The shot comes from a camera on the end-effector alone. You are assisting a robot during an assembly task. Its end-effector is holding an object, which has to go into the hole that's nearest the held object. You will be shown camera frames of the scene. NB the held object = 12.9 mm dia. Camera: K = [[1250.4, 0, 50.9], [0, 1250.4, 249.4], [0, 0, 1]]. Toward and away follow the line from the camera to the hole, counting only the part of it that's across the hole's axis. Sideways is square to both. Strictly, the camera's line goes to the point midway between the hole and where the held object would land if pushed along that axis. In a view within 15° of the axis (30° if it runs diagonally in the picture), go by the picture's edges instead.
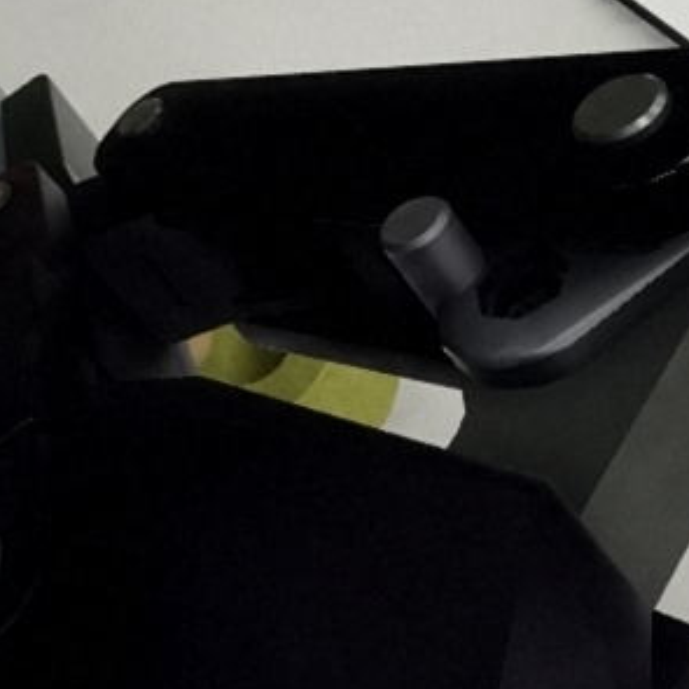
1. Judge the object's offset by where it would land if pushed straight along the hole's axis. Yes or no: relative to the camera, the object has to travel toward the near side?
No

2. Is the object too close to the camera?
Yes.

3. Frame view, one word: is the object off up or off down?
down

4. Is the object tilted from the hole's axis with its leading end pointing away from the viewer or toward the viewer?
Away

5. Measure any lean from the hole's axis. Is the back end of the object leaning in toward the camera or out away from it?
toward
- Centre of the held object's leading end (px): (176, 343)
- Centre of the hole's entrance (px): (255, 343)
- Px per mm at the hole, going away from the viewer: 3.8
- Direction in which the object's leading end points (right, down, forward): [0.56, 0.47, 0.68]
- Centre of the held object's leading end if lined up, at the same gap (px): (196, 291)
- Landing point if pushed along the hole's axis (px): (238, 394)
